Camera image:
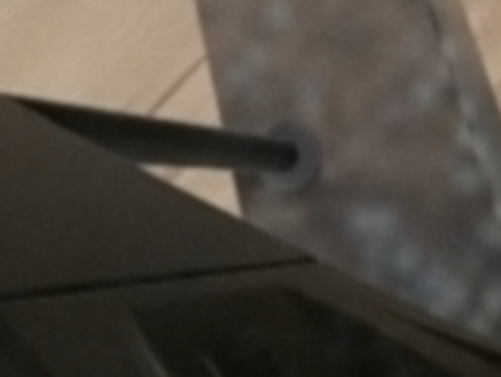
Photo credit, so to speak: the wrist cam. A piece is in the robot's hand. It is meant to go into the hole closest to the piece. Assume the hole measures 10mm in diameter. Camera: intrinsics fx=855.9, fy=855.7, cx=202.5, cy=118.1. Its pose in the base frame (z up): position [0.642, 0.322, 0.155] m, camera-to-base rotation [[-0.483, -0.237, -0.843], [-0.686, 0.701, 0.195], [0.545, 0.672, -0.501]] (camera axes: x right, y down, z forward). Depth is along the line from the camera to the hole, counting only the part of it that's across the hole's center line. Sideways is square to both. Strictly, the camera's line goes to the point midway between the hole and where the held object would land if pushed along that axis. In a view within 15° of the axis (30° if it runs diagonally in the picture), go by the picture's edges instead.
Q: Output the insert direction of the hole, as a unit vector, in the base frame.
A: [-1.00, 0.00, 0.00]
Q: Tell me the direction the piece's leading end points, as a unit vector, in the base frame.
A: [-0.99, -0.17, -0.05]
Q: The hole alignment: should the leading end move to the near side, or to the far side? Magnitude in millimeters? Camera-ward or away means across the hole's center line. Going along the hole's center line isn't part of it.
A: far side, 1 mm
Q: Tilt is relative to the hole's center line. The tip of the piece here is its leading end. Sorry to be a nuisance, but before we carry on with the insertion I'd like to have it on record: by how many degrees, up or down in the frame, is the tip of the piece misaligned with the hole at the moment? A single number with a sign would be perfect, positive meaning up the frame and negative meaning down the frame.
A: +10°
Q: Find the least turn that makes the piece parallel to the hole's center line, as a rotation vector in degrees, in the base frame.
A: [0, 3, -10]
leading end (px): (290, 156)
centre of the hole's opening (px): (289, 154)
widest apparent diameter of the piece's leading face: 31 px
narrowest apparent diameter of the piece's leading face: 27 px
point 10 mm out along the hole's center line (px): (259, 139)
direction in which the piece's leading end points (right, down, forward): [0.56, 0.09, 0.82]
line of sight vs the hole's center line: 26°
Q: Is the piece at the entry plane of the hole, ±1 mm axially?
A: yes
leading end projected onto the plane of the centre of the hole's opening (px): (292, 157)
